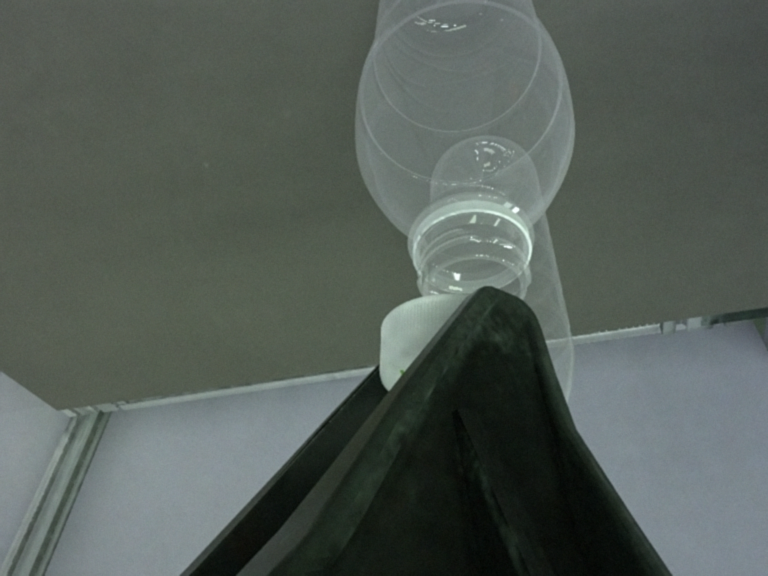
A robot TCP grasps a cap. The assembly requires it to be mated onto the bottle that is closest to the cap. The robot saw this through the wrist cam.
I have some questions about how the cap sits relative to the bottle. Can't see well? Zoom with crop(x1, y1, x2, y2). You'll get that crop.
crop(270, 180, 570, 480)
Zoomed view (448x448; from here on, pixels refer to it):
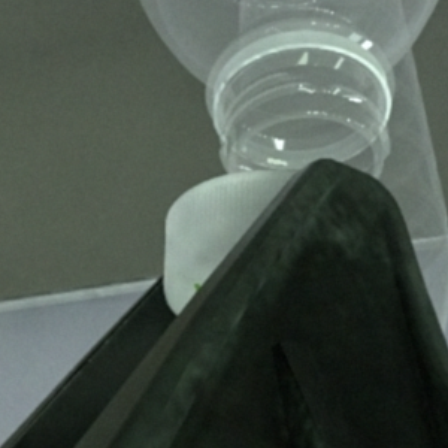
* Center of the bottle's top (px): [304, 167]
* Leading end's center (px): [266, 227]
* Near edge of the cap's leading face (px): [261, 169]
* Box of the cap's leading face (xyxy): [166, 169, 370, 275]
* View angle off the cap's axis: 58.4 deg
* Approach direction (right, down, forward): [0.05, -0.74, 0.67]
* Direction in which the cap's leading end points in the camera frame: [0.05, -0.81, 0.59]
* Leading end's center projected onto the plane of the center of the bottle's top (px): [265, 167]
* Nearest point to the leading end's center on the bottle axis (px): [309, 228]
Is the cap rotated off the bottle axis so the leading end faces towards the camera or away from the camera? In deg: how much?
6.0 deg towards
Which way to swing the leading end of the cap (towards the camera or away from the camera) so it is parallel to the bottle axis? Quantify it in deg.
6.0 deg away
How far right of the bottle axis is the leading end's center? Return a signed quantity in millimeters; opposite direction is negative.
-6
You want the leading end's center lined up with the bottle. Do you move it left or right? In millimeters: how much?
6 mm right
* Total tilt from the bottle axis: 6.1 deg
